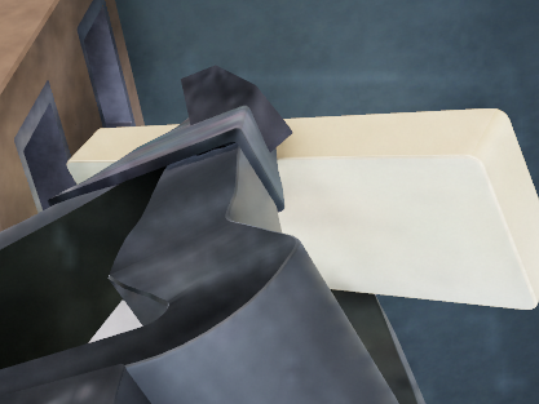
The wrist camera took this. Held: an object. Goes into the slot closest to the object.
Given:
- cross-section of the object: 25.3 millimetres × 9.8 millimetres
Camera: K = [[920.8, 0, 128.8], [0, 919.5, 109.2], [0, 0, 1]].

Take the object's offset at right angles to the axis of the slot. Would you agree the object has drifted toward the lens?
No
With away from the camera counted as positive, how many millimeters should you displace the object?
-7.1 mm
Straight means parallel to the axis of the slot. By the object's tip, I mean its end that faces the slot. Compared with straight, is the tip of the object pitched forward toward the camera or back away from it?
The tip is pitched back away from the camera.
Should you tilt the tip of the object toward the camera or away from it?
toward
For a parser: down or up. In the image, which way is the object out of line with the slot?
down
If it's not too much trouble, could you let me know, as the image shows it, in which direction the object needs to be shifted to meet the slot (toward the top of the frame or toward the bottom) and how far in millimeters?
Toward the top of the frame, 1.1 mm
